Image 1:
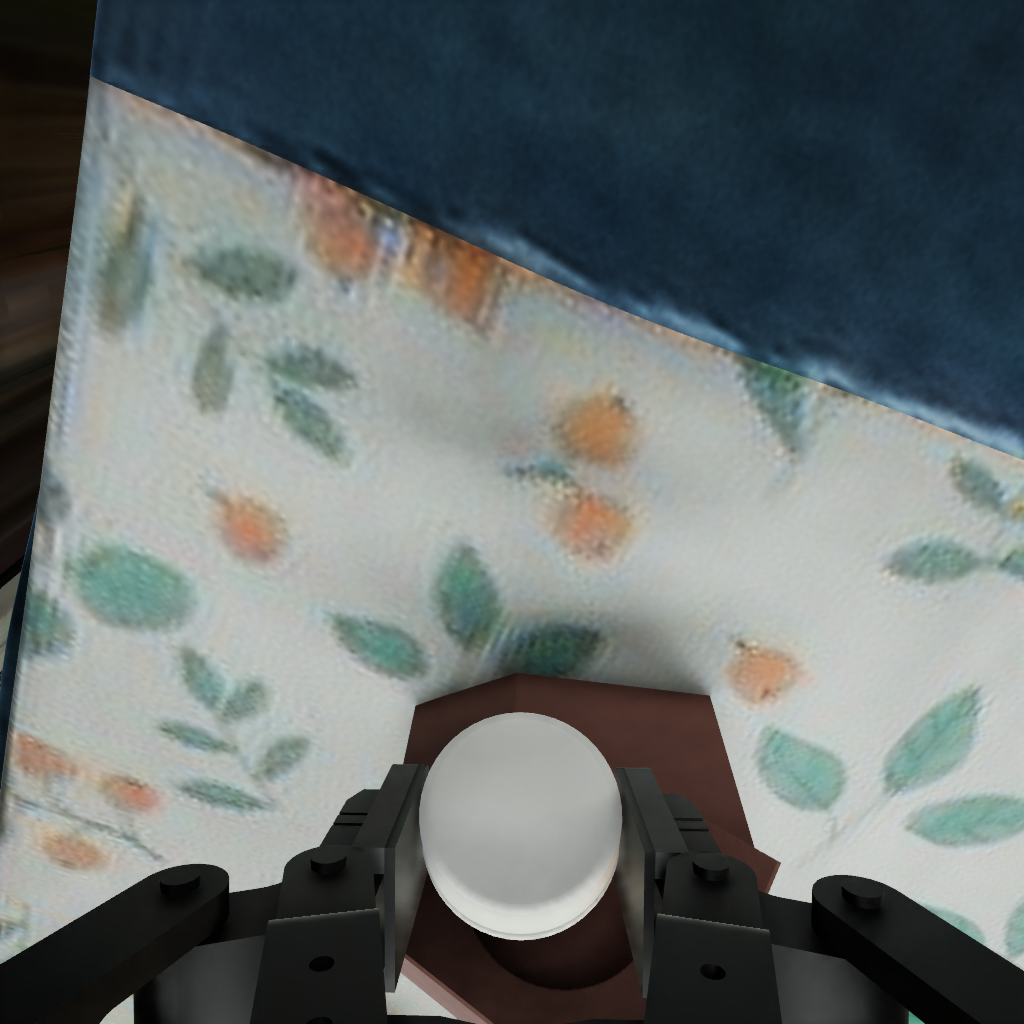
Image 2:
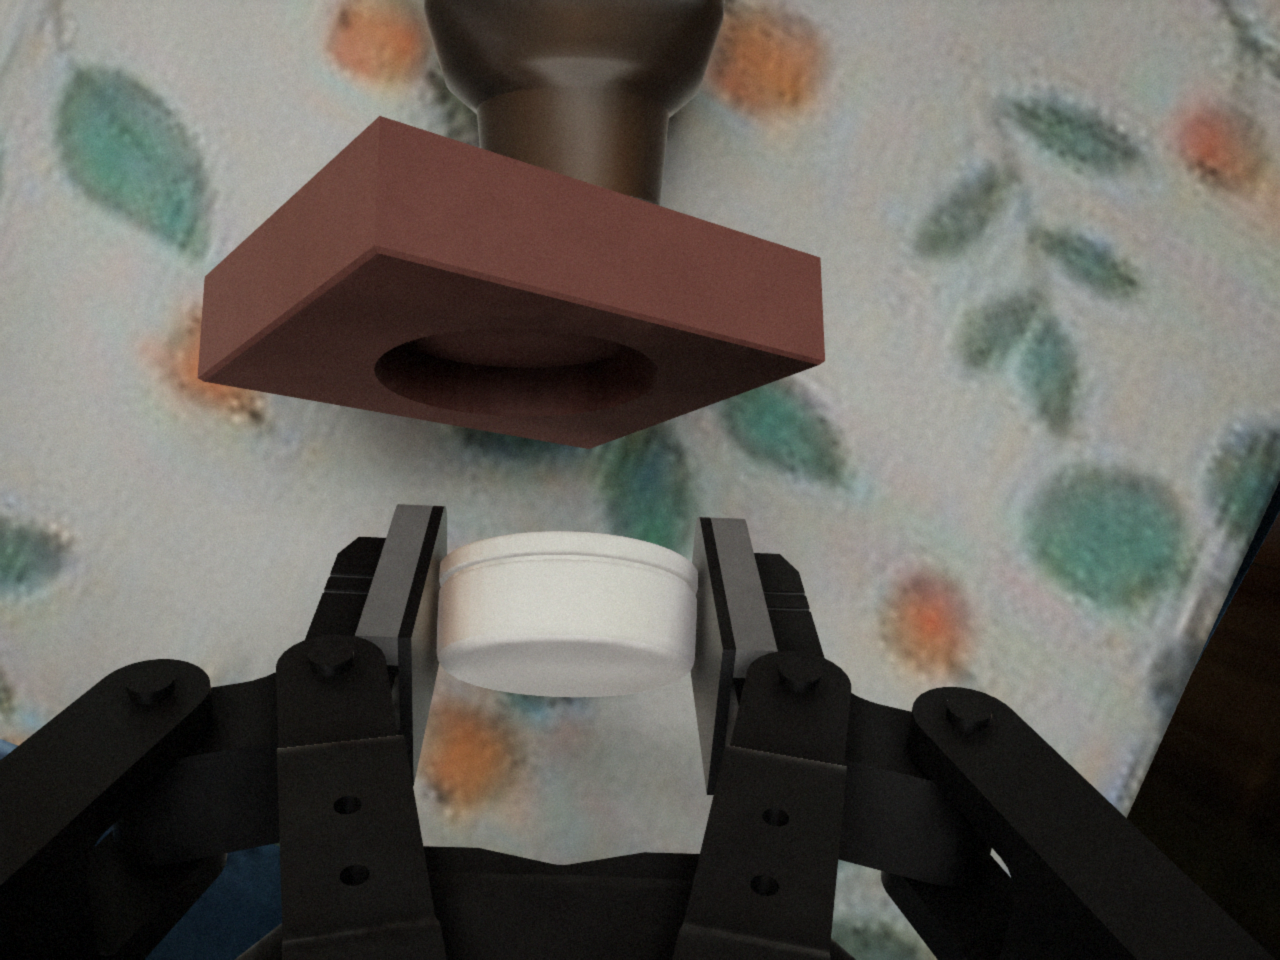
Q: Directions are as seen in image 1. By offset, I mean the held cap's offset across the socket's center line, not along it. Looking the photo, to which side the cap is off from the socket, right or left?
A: Left
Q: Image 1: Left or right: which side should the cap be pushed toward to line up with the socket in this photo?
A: right
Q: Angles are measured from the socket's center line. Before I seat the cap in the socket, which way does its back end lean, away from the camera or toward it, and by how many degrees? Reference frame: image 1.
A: Toward the camera, by 9 degrees.
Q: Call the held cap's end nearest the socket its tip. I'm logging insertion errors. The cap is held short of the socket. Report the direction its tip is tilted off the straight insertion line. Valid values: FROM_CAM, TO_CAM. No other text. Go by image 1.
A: FROM_CAM
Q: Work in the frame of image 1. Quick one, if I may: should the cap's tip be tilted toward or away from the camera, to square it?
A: Toward
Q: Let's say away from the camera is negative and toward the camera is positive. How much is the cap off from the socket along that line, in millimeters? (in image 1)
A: +3 mm
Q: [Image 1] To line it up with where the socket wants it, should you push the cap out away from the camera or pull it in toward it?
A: Push out
